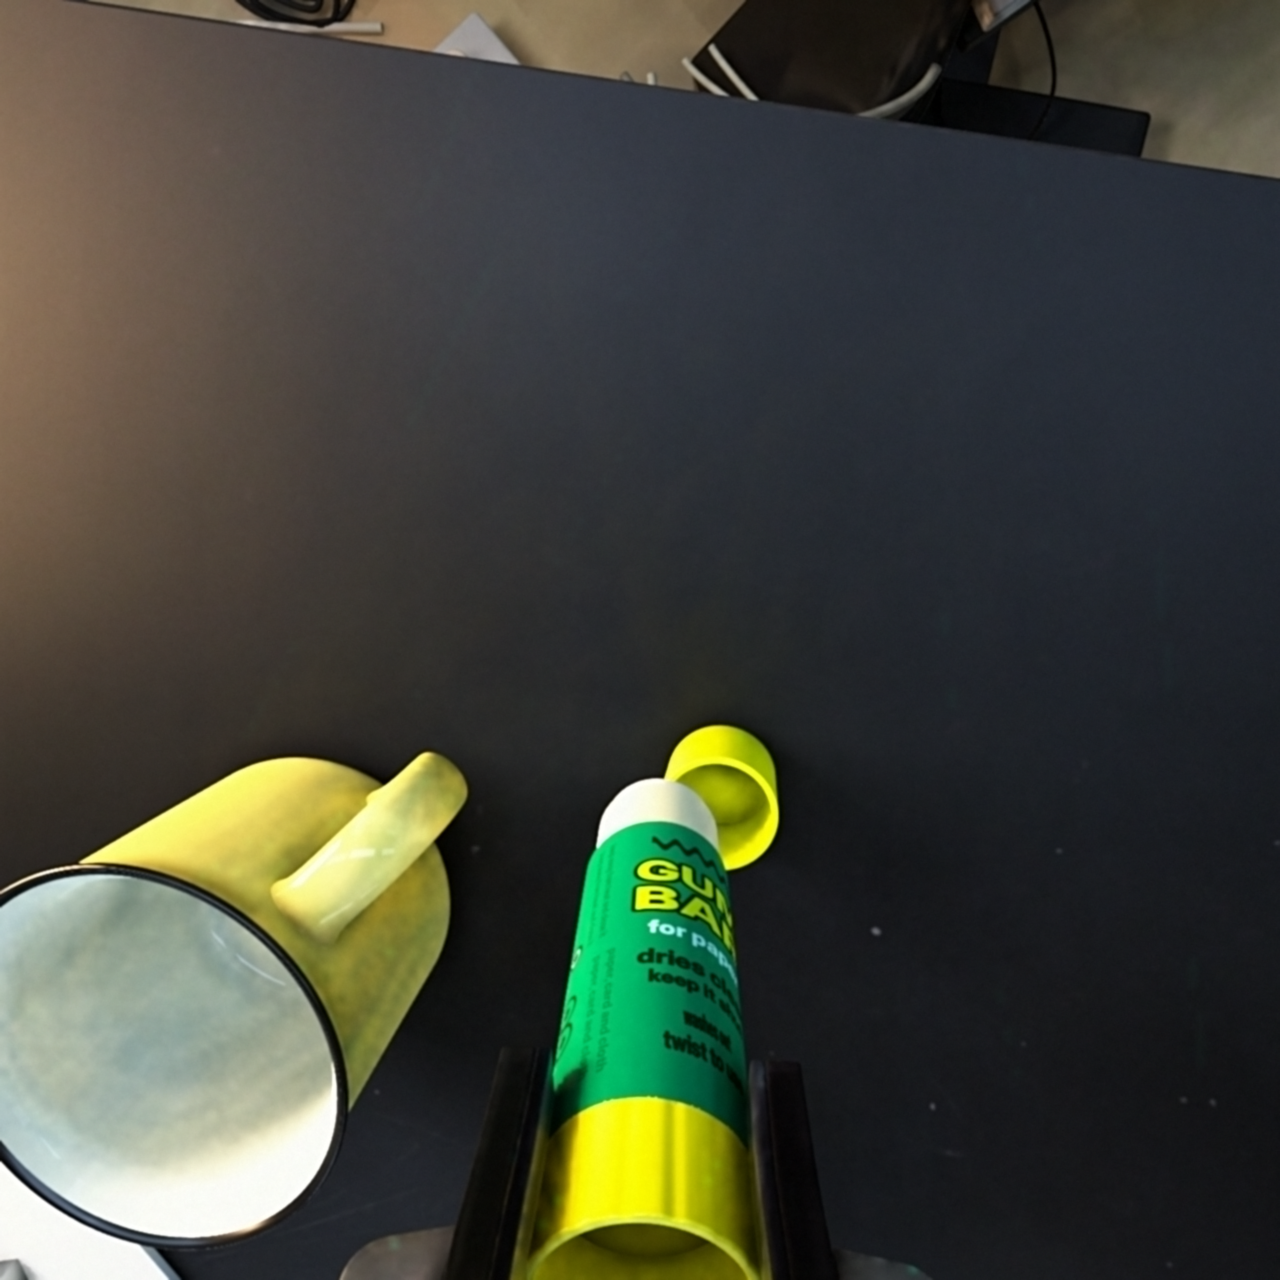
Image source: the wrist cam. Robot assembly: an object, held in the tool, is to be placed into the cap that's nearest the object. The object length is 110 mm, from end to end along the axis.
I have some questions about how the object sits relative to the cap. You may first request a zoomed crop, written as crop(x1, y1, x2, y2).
crop(360, 540, 900, 1080)
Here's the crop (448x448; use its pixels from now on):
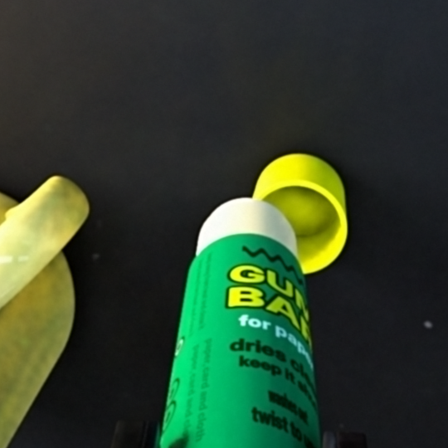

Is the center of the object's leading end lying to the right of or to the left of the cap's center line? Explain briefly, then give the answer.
Leading end at (247, 236), cap at (296, 227)
Gap along the axis ≈ 18.4 mm
Pushed straight in, it lands at (254, 211)
Its miss has a component of 44.1 px to the left
Scale that way ≈ 3.27 px/mm
Offset = 44.1 / 3.27 = 13.5 mm
Answer: left

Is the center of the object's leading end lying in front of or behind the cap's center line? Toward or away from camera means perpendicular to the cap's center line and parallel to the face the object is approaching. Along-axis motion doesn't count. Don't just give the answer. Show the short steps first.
Leading end at (247, 236), cap at (296, 227)
Gap along the axis ≈ 18.4 mm
Pushed straight in, it lands at (254, 211)
Its miss has a component of 7.3 px toward the viewer
Scale that way ≈ 3.04 px/mm
Offset = 7.3 / 3.04 = 2.4 mm
Answer: in front

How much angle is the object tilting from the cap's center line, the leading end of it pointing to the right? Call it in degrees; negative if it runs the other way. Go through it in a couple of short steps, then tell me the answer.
Leading end at (247, 236)
50 mm back along its center line: (243, 354)
If it were straight, that would be at (222, 330)
The difference has a component of 25.2 px to the right
At about 4.59 px/mm, that's 25.2 / 4.59 = 5.5 mm
Its tail end leans asin(5.5 / 50) = 6° that way, so its leading end points to the left
Answer: -6

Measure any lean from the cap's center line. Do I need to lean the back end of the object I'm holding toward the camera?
Yes.

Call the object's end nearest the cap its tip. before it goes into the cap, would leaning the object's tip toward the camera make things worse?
yes

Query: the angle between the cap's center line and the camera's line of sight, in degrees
23°

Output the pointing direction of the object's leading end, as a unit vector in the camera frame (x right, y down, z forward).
[0.04, -0.32, 0.95]

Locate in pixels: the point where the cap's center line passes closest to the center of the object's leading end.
(293, 253)
